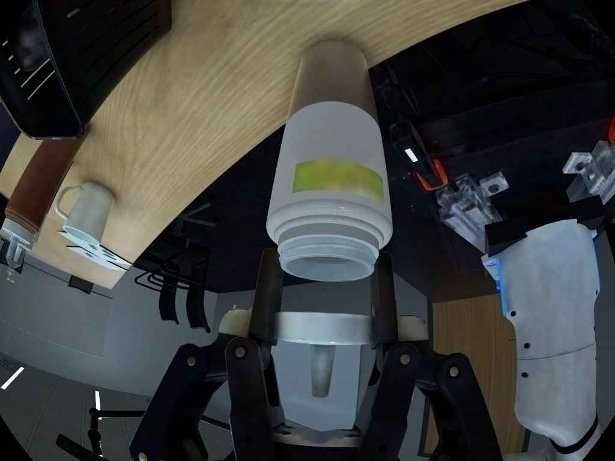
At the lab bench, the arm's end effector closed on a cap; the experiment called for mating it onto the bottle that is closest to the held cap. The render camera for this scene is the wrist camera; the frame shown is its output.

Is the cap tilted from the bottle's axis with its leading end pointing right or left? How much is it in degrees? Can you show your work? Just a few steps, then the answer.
Leading end at [324, 316]
30 mm back along its center line: [320, 388]
If it were straight, that would be at [319, 388]
The difference has a component of 1.0 px right
At about 2.55 px/mm, that's 1.0 / 2.55 = 0.4 mm
Its back end leans asin(0.4 / 30) = 1° that way, so its leading end points left
So: 1° left

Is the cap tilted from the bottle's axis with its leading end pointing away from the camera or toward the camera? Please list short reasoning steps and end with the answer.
If it were straight, the cap would be seen about 84° from end-on
It's seen about 86° from end-on
Its back end leans 86 - 84 = 2° away from the camera, so its leading end points toward the camera
So: toward

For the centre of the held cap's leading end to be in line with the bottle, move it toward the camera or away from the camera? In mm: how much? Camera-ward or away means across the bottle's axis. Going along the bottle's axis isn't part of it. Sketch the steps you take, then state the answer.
Leading end at [324, 316], bottle at [327, 270]
Gap along the axis ≈ 15.0 mm
Pushed straight on, it lands at [327, 280]
Its miss has a component of 9.9 px away from the camera
Scale that way ≈ 0.66 px/mm
Offset = 9.9 / 0.66 = 15.0 mm
So: 15.0 mm toward
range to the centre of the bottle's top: 9.0 cm
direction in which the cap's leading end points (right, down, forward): [0.06, -0.92, 0.40]
